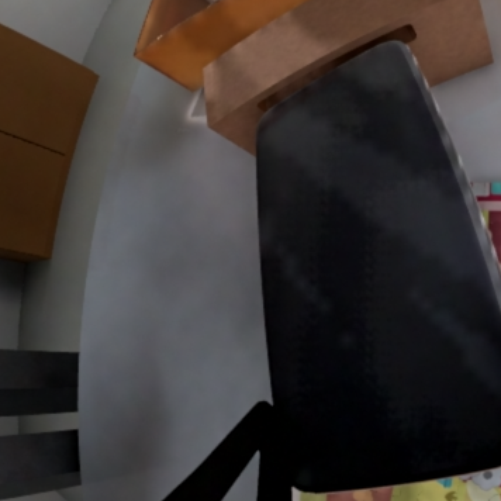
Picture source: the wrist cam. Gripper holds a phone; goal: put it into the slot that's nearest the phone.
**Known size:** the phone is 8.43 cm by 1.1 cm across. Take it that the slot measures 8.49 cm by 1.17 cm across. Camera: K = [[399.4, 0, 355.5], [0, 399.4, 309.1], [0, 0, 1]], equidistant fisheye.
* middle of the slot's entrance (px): (334, 68)
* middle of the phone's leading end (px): (327, 80)
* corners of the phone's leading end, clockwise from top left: (263, 111), (387, 38), (397, 53), (276, 122)
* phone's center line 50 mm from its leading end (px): (342, 151)
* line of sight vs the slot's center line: 44.1°
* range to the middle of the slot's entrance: 20.1 cm
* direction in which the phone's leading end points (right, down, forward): [-0.16, -0.92, 0.35]
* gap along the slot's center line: 3.0 mm
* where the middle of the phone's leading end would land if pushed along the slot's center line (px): (326, 76)
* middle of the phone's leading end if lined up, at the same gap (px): (335, 72)

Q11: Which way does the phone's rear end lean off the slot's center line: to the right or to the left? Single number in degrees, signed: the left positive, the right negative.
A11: 3.9

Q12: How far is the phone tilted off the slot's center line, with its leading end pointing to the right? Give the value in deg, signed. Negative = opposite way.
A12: 3.9

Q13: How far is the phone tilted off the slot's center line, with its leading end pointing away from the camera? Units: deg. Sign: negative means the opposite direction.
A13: 9.3

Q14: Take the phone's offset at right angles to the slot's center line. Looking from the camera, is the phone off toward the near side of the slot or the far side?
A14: Far side

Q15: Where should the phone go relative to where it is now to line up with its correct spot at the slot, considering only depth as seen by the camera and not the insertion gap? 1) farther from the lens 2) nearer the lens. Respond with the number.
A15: 2

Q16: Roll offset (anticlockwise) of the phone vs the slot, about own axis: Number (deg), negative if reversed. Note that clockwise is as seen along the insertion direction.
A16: 3.8

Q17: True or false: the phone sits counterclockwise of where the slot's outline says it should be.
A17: True.
